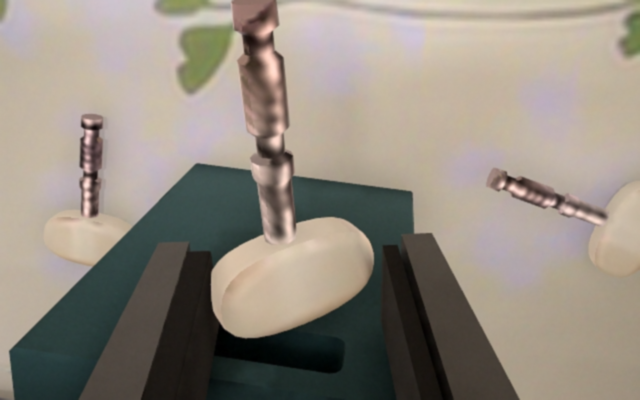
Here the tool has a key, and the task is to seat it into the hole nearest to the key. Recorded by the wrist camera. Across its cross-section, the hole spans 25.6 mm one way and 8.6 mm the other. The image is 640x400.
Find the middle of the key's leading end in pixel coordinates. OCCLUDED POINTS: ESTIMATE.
[299, 314]
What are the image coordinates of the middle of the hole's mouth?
[253, 342]
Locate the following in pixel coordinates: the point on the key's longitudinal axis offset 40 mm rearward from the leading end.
[265, 35]
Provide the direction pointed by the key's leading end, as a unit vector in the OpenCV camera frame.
[0.08, 0.87, 0.48]
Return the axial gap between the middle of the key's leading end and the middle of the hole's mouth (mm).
3.2 mm
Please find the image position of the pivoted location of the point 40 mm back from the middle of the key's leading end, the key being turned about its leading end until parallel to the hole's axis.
[326, 28]
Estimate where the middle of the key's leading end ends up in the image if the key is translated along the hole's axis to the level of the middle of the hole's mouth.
[297, 333]
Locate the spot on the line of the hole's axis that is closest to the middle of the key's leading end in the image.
[255, 323]
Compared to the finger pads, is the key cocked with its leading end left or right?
right
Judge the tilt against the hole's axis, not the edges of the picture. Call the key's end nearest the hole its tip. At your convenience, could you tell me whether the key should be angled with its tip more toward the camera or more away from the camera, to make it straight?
Toward
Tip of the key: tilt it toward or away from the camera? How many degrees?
Toward, 7°
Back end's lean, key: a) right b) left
b
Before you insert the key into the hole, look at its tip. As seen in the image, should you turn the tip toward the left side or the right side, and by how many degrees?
The left side, 10 degrees
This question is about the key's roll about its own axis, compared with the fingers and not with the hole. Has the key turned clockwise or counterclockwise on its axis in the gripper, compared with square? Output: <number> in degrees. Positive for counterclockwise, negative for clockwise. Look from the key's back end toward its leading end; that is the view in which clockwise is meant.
27
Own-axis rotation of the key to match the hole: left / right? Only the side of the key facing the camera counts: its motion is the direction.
left
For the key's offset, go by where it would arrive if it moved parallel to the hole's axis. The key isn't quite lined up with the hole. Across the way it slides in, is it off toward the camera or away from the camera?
away
